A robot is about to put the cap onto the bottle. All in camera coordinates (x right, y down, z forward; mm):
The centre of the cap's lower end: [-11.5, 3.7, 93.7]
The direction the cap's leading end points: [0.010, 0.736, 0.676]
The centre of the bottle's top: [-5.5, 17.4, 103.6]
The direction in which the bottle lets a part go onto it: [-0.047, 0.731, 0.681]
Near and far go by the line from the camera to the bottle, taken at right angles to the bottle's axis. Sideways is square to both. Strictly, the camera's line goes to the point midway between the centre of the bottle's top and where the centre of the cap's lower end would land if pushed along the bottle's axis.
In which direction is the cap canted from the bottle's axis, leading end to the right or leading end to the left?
Right
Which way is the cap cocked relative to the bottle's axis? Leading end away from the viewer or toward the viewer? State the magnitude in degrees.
Toward, 1°
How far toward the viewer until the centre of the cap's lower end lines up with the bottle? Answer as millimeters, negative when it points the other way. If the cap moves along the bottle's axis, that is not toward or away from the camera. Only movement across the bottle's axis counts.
2.6
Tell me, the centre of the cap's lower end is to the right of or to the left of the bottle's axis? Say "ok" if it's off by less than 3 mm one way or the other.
Left
